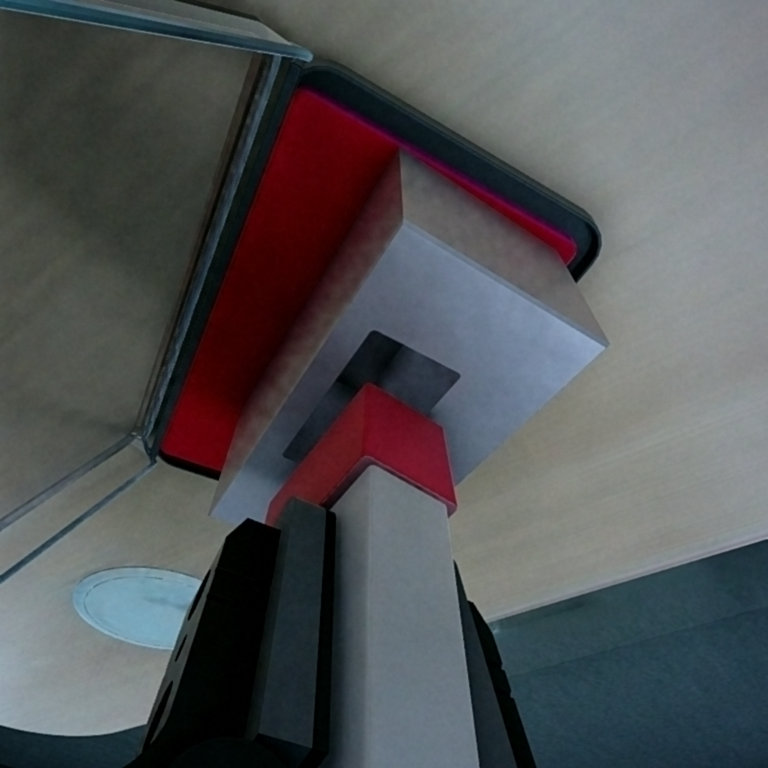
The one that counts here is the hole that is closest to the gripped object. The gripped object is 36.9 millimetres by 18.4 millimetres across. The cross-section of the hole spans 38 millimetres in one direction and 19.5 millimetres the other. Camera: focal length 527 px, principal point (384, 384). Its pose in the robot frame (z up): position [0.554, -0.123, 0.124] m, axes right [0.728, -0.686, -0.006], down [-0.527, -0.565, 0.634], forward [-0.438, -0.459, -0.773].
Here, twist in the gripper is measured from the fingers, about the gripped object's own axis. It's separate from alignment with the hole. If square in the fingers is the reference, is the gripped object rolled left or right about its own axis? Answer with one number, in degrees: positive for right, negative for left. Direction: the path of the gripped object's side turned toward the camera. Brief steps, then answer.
Across its leading end, its midline runs from (314, 446) to (389, 487)
Square in the fingers, that would run from (311, 450) to (392, 484)
So it's rolled about 7° right
Final answer: +7
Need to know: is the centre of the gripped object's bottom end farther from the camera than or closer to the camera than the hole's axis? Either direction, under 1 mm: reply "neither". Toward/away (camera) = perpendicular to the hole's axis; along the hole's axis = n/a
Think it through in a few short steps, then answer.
Leading end at (352, 467), hole at (365, 418)
Gap along the axis ≈ 4.9 mm
Pushed straight in, it lands at (353, 450)
Its miss has a component of 32.3 px farther from the camera
Scale that way ≈ 3.48 px/mm
Offset = 32.3 / 3.48 = 9.3 mm
Final answer: Farther
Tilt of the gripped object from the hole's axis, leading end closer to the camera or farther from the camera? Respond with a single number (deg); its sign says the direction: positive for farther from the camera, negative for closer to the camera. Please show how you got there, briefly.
If it were straight, the gripped object would be seen about 49° from end-on
It's seen about 39° from end-on
Its rear end leans 49 - 39 = 10° closer to the camera, so its leading end points farther from the camera
Final answer: +10
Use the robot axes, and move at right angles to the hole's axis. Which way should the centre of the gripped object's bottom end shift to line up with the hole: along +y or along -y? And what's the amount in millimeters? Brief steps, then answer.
Move right ≈ 2.0 mm, along [0.68, -0.74, 0.00]
Move farther from the camera ≈ -9.3 mm, along [-0.74, -0.68, 0.00]
y: 2.0 × -0.74 + -9.3 × -0.68 = 4.8 mm
Final answer: +y, 4.8 mm
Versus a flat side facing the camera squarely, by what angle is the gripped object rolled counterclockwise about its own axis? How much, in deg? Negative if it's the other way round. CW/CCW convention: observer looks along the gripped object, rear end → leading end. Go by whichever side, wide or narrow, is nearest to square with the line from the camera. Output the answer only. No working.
-31
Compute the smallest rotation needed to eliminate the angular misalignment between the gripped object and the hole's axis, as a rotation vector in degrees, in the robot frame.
[6, -7, 0]
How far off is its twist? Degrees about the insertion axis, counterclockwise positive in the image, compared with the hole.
-4
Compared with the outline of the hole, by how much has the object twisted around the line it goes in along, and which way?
Clockwise, 4°.
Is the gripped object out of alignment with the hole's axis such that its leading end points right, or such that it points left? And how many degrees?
0 degrees
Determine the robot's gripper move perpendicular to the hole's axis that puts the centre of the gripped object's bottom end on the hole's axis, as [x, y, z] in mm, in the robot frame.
[8.2, 4.8, 0.0]
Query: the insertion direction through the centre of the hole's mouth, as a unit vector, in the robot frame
[0.00, 0.00, -1.00]
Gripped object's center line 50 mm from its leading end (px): (335, 731)
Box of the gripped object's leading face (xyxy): [267, 380, 445, 539]
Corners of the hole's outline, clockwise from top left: (372, 328), (462, 375), (360, 487), (280, 456)
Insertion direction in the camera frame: [0.01, -0.63, 0.77]
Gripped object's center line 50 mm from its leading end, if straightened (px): (332, 760)
